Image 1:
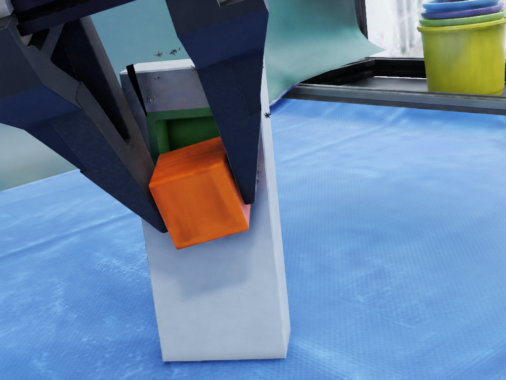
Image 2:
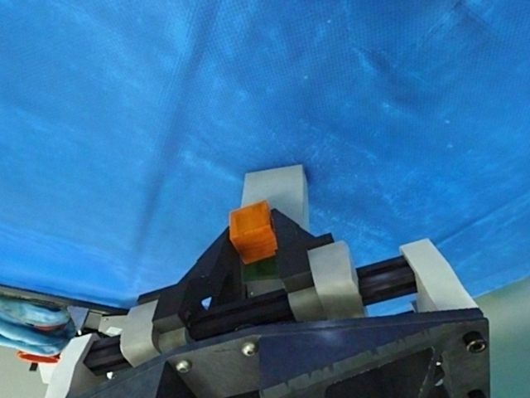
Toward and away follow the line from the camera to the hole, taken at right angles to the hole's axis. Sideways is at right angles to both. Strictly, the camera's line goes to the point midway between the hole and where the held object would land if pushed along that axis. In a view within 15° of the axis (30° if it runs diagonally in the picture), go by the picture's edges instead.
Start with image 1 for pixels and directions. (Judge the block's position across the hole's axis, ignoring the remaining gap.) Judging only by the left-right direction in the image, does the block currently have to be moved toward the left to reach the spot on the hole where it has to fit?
Yes

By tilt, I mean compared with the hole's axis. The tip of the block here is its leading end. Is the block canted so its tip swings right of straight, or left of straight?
Left

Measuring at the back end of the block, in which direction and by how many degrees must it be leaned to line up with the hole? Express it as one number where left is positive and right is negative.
+5°

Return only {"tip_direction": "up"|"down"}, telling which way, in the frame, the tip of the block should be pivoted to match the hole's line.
{"tip_direction": "down"}

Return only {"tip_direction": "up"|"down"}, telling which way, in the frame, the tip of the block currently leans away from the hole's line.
{"tip_direction": "up"}

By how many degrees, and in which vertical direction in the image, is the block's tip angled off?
9° up

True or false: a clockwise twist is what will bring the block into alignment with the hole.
True

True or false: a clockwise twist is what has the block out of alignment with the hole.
False

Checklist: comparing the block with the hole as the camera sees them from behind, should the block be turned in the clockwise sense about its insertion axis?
Yes

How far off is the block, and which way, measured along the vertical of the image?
6.5 mm toward the bottom
